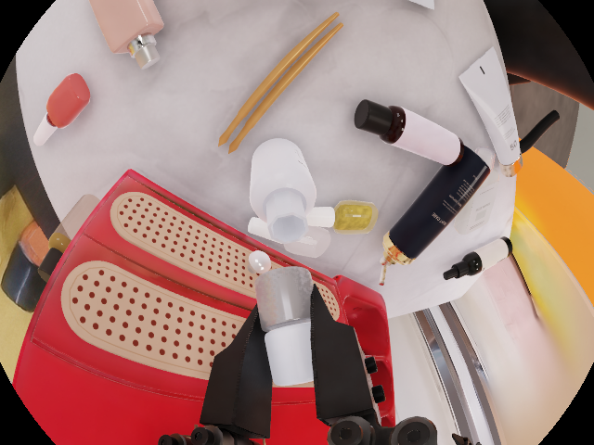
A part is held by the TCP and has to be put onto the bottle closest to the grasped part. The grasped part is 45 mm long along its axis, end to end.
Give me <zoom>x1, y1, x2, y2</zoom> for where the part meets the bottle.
<zoom>190, 160, 440, 410</zoom>
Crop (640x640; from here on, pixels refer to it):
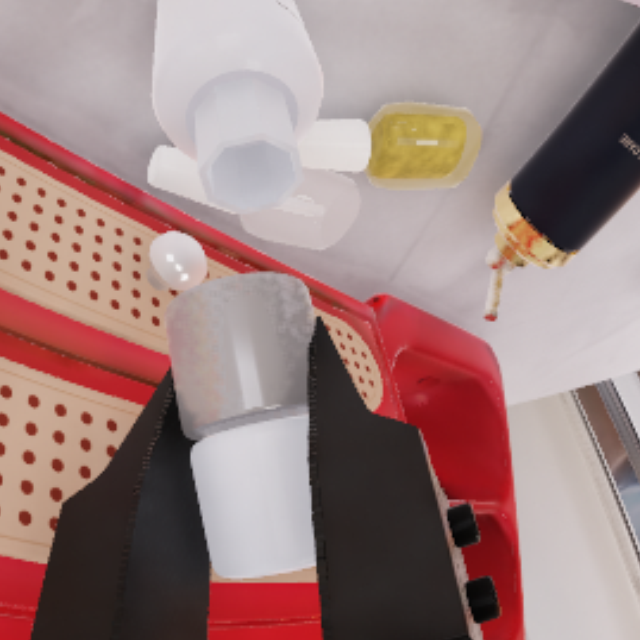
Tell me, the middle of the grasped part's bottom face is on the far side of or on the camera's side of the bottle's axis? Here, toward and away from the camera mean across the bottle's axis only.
far side
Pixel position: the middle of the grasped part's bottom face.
[235, 301]
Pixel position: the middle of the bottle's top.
[251, 176]
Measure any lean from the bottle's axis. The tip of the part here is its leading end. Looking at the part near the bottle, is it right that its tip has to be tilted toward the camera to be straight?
No
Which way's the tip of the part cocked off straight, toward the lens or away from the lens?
Toward
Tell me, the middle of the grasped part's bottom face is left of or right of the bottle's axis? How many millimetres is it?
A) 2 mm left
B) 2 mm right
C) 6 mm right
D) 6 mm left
D
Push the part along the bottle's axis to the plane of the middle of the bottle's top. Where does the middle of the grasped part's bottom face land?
[225, 214]
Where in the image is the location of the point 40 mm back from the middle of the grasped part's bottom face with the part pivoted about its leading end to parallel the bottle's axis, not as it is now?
[266, 531]
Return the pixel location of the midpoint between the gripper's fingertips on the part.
[253, 343]
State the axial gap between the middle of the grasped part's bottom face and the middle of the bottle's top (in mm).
21 mm
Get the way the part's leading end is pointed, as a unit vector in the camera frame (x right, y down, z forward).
[-0.21, -0.80, 0.56]
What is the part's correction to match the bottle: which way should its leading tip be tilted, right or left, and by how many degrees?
Right, 4 degrees
